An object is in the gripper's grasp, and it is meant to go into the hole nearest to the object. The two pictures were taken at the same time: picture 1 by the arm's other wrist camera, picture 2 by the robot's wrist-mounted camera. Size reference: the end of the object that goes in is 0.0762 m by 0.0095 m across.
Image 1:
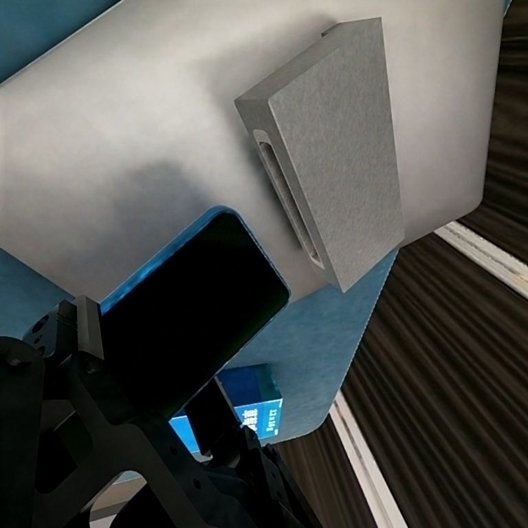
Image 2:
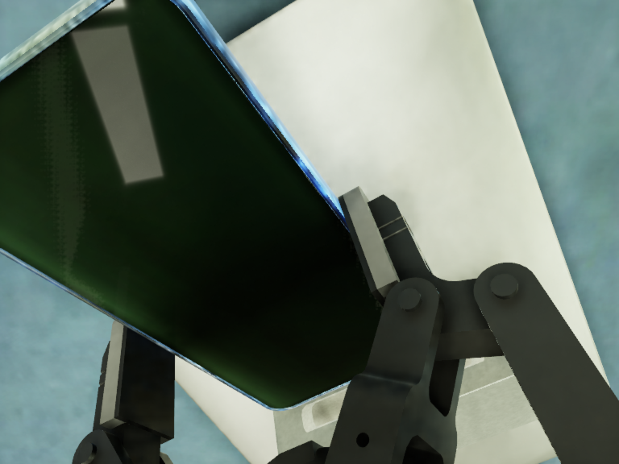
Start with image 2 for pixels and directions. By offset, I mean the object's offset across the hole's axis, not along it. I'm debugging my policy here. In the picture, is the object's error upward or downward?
Downward
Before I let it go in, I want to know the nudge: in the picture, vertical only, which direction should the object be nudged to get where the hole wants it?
Up
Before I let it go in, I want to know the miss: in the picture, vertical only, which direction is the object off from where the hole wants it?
Down
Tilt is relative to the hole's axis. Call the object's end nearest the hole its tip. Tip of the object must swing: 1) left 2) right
1
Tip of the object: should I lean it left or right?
Left.
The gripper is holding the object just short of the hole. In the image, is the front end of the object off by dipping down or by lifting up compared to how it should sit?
up
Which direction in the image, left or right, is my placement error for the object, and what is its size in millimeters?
Left, 6.6 mm
